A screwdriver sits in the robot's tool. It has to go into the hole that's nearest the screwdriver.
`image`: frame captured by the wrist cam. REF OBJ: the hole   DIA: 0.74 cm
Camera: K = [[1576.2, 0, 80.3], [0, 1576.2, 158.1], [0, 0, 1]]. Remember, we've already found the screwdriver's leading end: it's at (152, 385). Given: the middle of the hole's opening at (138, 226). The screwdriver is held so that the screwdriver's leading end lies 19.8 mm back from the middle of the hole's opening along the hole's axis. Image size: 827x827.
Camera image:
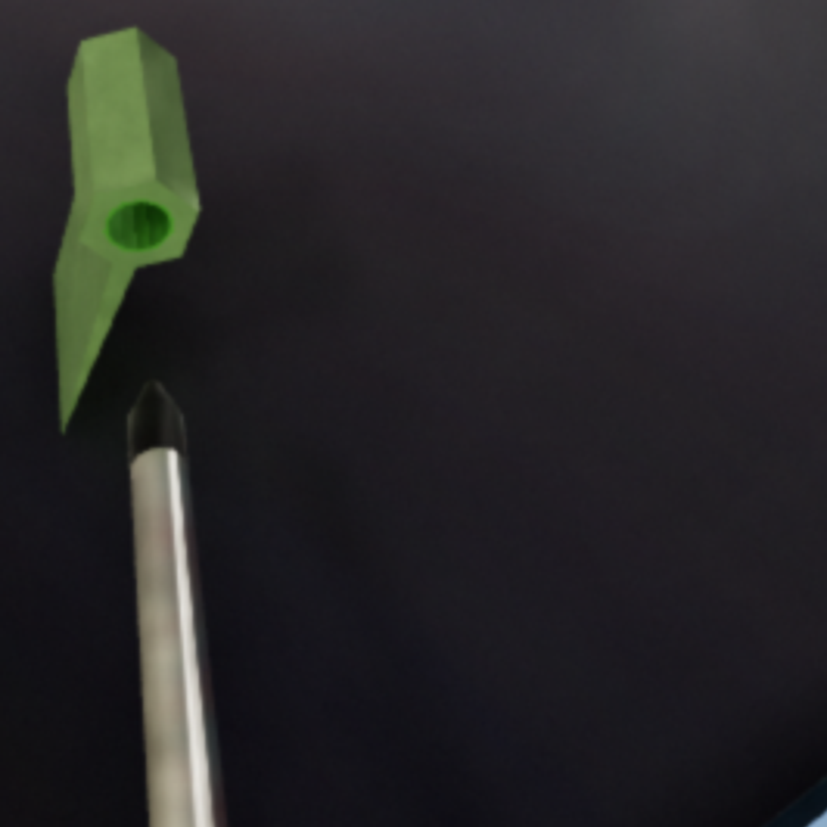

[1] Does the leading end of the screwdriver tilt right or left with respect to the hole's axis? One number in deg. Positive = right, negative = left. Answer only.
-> 1.0

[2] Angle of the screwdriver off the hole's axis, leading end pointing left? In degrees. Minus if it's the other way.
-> -1.0

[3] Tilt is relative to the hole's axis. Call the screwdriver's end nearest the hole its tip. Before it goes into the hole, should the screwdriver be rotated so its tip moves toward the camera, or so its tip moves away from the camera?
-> It should be rotated so its tip moves toward the camera.

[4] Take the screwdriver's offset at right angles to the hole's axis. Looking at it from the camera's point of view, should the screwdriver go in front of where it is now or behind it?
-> front

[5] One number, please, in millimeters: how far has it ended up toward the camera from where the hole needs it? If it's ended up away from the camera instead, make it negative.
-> -5.6 mm
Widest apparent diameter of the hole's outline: 62 px
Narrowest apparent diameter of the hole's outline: 46 px
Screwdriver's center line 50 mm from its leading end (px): (178, 722)
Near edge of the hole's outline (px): (136, 202)
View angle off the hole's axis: 42.1°
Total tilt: 15.4°
